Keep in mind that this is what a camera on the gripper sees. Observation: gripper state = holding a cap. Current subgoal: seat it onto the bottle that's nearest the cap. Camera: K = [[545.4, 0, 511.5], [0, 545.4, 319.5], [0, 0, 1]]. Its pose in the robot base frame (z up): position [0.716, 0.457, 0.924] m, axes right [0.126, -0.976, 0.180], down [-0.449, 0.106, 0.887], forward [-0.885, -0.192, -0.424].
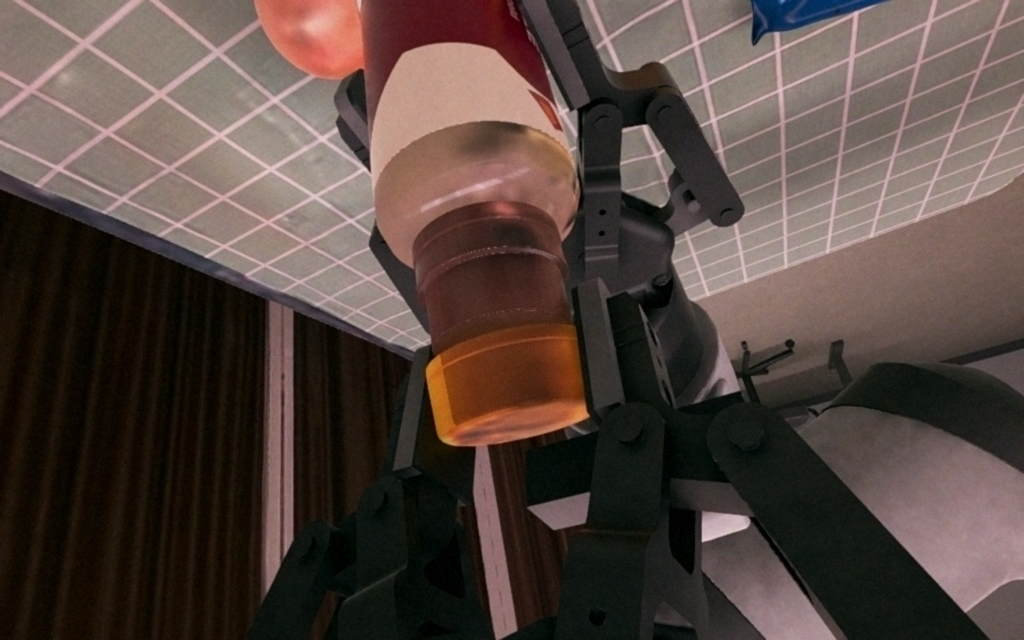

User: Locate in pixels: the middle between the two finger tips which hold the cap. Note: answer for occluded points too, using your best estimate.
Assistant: (521, 351)
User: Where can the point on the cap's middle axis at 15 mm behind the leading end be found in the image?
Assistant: (522, 418)
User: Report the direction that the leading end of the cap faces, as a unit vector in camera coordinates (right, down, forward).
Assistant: [-0.21, -0.91, 0.36]
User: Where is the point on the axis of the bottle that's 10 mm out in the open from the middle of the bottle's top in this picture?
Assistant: (511, 382)
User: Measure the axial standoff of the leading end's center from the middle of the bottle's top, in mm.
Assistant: 3.8 mm
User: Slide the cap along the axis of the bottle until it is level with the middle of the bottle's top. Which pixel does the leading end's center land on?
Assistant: (506, 342)
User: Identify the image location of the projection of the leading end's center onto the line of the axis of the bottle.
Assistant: (506, 358)
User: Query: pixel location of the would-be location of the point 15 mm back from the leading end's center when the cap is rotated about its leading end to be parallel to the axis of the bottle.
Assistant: (520, 418)
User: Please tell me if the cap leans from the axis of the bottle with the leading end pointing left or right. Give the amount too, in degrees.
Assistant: left, 2°
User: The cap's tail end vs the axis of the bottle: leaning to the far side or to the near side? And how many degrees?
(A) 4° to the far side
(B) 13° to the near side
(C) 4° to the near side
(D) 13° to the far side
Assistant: A
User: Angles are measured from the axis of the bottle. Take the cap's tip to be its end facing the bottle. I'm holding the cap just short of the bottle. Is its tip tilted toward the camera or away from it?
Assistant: Toward the camera.
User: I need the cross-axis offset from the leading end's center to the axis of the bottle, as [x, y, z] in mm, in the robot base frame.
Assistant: [-0.1, 0.5, 0.0]
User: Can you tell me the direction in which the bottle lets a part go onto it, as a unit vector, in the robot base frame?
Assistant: [0.00, 0.00, -1.00]
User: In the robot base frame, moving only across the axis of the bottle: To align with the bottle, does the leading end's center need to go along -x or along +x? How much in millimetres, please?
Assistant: -x, 0.1 mm
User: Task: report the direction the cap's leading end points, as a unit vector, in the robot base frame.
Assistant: [0.06, 0.04, -1.00]
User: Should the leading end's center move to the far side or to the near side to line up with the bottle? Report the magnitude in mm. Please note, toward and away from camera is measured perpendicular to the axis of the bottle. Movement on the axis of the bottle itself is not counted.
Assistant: 0.0 mm
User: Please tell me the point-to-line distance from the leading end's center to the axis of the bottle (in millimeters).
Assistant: 0.5 mm
